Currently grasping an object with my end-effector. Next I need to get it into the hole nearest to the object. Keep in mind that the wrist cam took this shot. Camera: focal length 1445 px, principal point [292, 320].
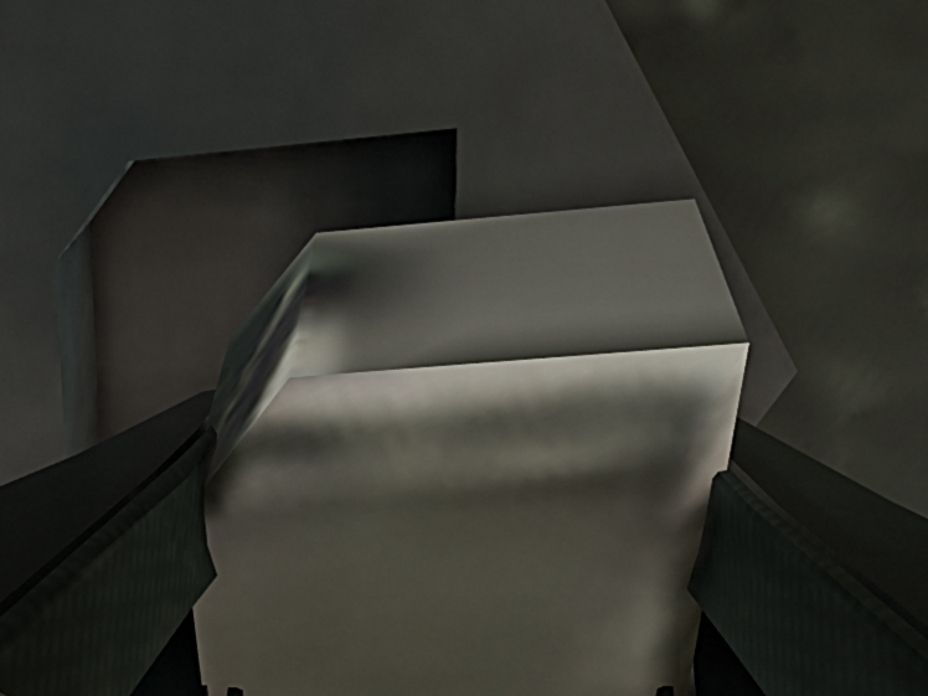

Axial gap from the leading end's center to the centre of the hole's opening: 21 mm
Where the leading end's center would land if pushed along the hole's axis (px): [445, 341]
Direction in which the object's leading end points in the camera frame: [0.09, -0.47, 0.88]

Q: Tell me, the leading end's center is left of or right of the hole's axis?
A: Right

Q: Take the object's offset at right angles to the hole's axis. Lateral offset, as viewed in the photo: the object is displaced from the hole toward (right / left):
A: Right

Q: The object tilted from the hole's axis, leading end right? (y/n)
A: No

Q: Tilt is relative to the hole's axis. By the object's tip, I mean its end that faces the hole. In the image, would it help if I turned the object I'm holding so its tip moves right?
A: Yes

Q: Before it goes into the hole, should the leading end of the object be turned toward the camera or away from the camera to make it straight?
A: away

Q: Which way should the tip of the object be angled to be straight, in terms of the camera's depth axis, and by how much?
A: Away from the camera, 8.3°
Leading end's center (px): [444, 439]
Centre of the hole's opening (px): [251, 360]

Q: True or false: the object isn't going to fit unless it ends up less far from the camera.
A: False

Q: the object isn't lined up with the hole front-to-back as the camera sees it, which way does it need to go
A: back, away from the camera
